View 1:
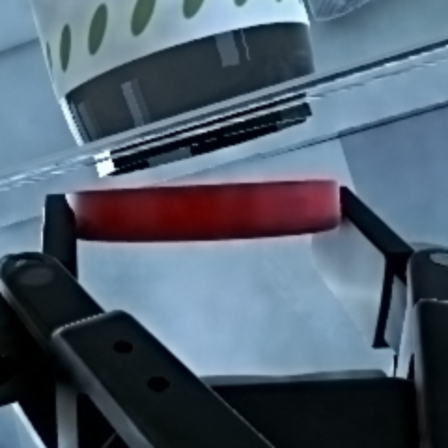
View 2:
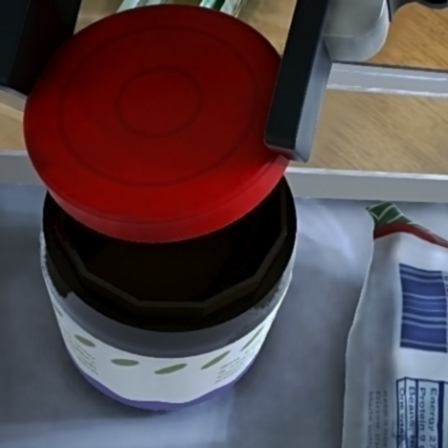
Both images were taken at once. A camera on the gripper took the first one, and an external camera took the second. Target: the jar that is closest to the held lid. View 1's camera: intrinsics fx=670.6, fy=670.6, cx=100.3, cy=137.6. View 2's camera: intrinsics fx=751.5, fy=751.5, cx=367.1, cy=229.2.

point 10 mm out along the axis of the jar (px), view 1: (215, 185)
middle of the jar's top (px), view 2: (175, 201)
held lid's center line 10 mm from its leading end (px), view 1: (200, 227)
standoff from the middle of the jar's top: 9 mm
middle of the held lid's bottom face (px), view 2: (168, 128)
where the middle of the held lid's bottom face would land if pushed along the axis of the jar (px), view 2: (168, 146)
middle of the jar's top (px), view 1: (205, 149)
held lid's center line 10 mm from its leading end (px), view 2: (160, 103)
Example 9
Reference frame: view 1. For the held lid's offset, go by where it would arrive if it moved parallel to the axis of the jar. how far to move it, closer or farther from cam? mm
farther, 16 mm
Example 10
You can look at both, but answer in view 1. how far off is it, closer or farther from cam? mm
closer, 16 mm
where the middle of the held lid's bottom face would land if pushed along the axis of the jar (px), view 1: (188, 150)
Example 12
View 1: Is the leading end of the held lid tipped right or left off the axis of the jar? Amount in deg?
right, 12°
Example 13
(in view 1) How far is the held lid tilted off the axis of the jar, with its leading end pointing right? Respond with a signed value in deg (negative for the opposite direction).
12
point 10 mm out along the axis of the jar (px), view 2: (176, 182)
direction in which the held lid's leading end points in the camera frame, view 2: [-0.03, 0.45, 0.89]
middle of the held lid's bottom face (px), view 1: (198, 185)
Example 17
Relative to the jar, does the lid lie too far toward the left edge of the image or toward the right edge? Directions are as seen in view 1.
It lies too far toward the left edge.
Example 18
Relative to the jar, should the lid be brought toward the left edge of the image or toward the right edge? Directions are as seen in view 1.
It should be brought toward the right edge.
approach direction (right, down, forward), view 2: [-0.24, 0.43, 0.87]
